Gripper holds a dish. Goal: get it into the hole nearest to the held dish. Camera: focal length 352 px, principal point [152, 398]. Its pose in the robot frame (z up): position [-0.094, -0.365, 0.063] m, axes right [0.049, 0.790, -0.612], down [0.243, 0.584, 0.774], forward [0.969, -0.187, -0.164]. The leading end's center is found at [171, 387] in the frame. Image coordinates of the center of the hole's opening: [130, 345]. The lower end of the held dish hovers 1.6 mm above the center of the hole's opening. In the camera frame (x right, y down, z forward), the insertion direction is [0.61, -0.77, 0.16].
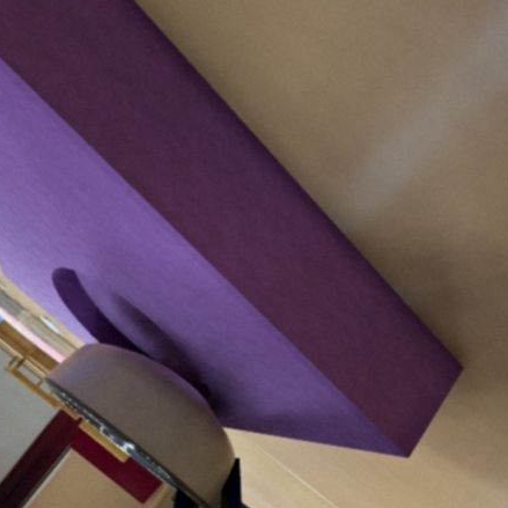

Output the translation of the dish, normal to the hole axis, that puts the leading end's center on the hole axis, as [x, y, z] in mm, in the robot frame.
[-11.8, -23.5, 0.0]

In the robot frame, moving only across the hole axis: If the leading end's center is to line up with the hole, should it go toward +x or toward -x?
-x

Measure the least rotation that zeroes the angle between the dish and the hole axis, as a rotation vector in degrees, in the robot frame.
[0, 1, 0]

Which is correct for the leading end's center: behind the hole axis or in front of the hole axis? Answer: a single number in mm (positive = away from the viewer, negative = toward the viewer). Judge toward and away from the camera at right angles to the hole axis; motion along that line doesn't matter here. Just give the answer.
6

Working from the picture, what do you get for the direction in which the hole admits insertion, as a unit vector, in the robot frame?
[0.00, 0.00, -1.00]

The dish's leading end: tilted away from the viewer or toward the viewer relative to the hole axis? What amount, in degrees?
away, 1 deg

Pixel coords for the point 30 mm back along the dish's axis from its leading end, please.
[129, 440]

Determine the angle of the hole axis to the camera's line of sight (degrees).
76 deg

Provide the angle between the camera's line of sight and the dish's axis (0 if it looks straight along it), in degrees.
76 deg

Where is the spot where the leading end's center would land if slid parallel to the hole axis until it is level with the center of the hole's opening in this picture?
[173, 384]
